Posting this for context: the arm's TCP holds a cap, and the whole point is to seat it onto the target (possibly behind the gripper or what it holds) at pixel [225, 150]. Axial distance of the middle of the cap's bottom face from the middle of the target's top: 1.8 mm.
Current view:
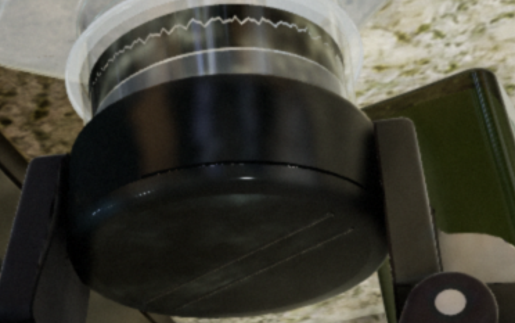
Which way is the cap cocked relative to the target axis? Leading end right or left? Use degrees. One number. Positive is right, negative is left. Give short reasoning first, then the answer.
Leading end at (226, 159)
10 mm back along its center line: (228, 209)
If it were straight, that would be at (232, 209)
The difference has a component of 3.5 px left
At about 5.8 px/mm, that's 3.5 / 5.8 = 0.6 mm
Its rear end leans asin(0.6 / 10) = 3° that way, so its leading end points right
Answer: 3
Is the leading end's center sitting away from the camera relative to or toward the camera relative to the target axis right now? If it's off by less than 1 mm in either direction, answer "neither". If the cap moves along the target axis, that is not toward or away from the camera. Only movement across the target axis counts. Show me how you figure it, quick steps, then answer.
Leading end at (226, 159), target at (225, 150)
Gap along the axis ≈ 1.8 mm
Pushed straight on, it lands at (225, 150)
Its miss has a component of 0.4 px away from the camera
Scale that way ≈ 2.85 px/mm
Offset = 0.4 / 2.85 = 0.1 mm
Answer: neither
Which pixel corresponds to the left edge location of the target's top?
(88, 167)
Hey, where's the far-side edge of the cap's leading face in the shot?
(234, 227)
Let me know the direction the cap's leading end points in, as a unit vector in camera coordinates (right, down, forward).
[-0.06, -0.83, 0.56]
